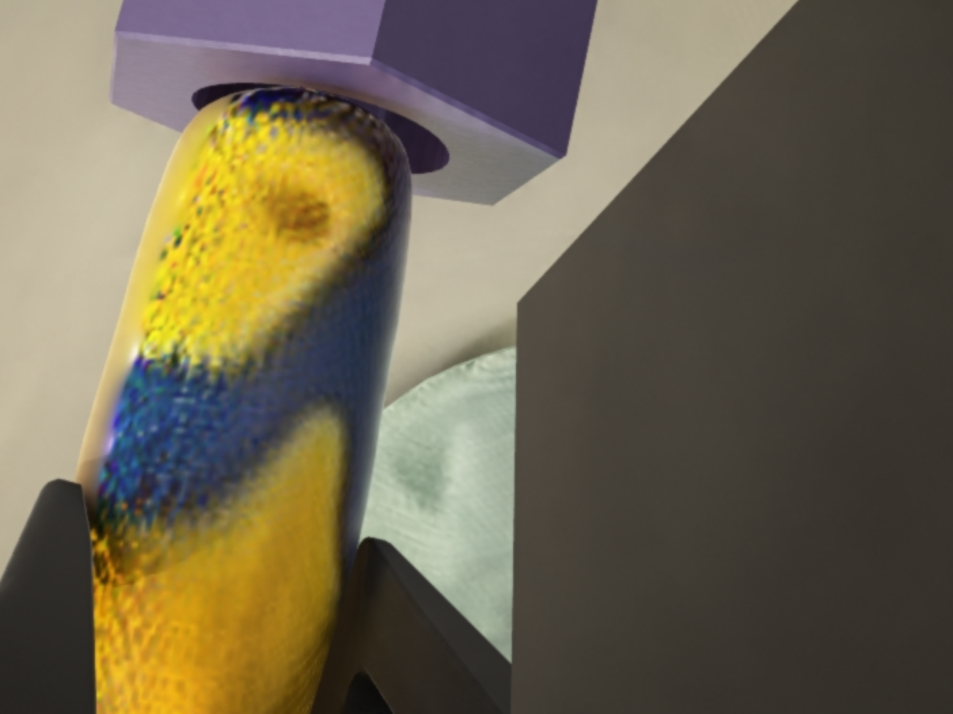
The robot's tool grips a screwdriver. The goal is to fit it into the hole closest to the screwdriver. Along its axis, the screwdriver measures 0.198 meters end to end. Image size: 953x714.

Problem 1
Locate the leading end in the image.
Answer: (309, 121)
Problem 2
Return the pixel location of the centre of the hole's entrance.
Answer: (324, 130)
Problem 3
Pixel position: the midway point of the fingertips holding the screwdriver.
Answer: (203, 553)
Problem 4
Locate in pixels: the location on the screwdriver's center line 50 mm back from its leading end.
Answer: (216, 539)
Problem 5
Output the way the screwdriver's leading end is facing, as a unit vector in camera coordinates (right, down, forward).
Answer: [0.16, -0.90, 0.41]
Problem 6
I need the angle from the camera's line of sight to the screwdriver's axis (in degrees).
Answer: 64 degrees
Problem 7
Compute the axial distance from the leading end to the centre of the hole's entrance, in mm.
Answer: 1.4 mm
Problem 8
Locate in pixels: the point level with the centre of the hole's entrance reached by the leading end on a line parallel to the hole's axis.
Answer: (312, 110)
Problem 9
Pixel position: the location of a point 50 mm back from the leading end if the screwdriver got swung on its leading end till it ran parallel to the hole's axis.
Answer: (205, 544)
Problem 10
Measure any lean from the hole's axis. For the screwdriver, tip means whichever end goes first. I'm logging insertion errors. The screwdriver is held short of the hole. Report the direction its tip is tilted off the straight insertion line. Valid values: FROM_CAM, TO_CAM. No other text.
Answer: FROM_CAM
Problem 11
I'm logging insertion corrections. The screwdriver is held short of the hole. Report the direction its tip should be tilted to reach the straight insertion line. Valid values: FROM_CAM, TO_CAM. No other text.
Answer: TO_CAM
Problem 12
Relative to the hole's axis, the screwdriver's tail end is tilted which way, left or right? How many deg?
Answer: right, 1 degree
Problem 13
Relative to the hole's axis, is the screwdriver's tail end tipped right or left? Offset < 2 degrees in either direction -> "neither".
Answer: neither
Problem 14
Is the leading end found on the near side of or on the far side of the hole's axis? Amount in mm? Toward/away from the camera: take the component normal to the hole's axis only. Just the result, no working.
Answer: near side, 7.6 mm
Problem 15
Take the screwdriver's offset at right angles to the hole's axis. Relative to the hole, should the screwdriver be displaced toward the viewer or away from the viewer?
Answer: Away from the viewer
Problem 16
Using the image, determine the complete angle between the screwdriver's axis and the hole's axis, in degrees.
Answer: 11 degrees
